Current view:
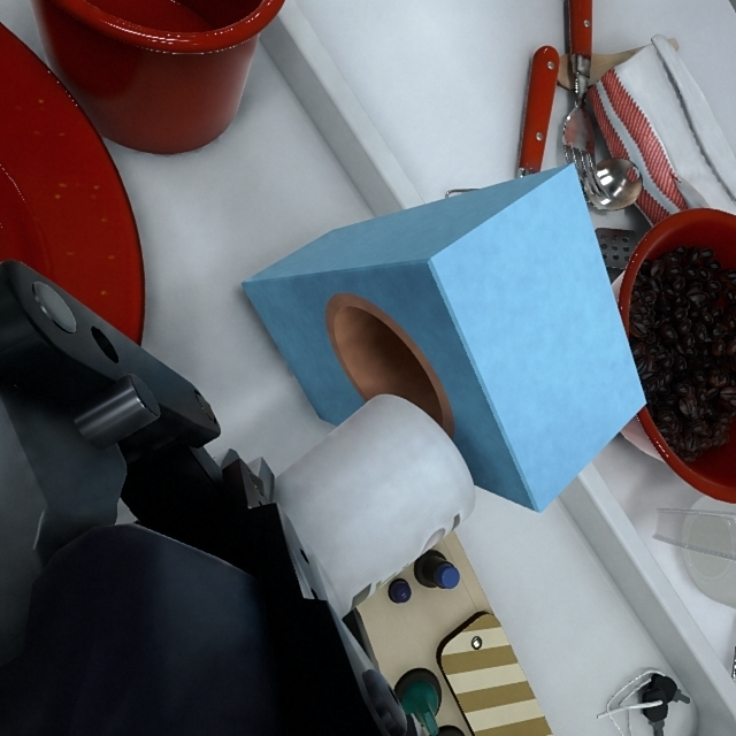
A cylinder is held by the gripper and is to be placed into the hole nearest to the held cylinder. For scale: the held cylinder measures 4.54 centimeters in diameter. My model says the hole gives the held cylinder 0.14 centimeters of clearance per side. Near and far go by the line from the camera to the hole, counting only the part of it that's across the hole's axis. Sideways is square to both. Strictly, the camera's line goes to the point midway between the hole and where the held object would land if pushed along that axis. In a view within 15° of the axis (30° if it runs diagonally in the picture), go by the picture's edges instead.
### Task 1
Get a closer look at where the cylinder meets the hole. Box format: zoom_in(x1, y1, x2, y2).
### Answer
zoom_in(190, 286, 640, 736)
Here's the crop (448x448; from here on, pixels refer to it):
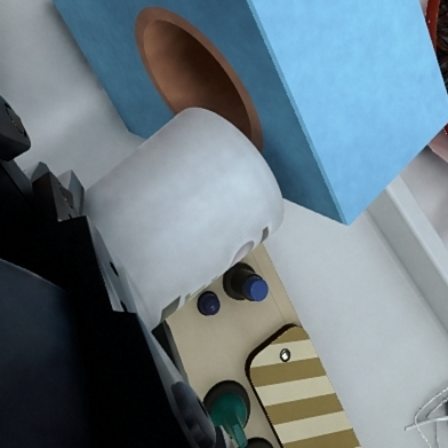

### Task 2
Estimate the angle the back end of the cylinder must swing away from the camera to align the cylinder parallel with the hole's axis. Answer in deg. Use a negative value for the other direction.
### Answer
7

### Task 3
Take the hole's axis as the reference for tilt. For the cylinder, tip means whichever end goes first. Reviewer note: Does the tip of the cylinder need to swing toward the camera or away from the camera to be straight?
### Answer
The tip needs to swing 7° toward the camera.

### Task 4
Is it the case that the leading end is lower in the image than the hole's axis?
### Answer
Yes

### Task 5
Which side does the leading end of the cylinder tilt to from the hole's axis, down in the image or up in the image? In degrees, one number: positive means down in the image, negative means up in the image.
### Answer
2

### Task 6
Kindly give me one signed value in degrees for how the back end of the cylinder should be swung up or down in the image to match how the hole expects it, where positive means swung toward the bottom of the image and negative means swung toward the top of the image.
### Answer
+2°

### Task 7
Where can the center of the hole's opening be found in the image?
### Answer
(193, 88)

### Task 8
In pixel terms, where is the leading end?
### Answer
(226, 170)

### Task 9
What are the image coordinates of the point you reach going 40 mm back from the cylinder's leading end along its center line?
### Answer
(123, 253)

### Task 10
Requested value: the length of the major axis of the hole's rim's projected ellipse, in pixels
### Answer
159 px

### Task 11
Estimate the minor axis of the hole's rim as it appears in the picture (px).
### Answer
63 px

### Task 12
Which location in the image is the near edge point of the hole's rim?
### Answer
(217, 60)

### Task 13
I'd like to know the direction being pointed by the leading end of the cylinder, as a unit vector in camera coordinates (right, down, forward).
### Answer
[0.74, -0.48, 0.48]

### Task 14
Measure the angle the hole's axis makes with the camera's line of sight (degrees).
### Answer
67 degrees

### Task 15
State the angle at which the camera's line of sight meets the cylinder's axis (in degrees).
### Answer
63 degrees

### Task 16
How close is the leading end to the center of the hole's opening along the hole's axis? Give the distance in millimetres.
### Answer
6.2 mm

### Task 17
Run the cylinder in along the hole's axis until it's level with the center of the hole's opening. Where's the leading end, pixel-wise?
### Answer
(240, 158)

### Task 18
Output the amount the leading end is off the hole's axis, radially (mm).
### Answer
26.3 mm

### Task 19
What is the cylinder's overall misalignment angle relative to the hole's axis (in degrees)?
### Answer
7 degrees
